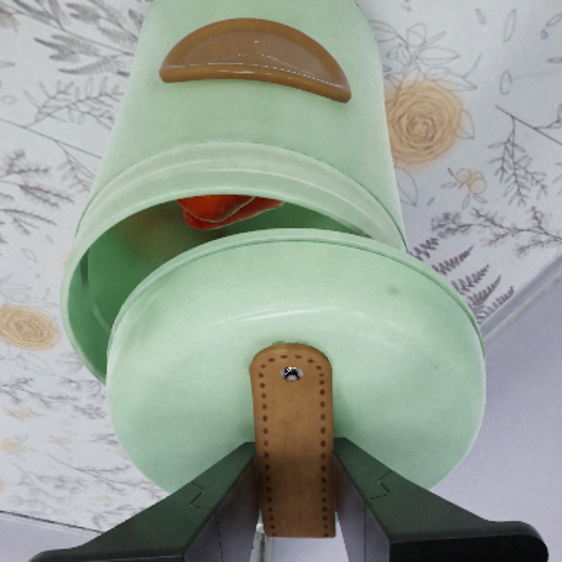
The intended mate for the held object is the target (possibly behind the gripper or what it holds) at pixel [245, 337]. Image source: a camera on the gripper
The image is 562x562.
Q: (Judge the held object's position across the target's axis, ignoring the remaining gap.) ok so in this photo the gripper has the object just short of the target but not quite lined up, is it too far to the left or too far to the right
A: too far to the right
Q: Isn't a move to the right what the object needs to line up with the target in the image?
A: No
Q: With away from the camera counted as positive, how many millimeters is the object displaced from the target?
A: 8.8 mm
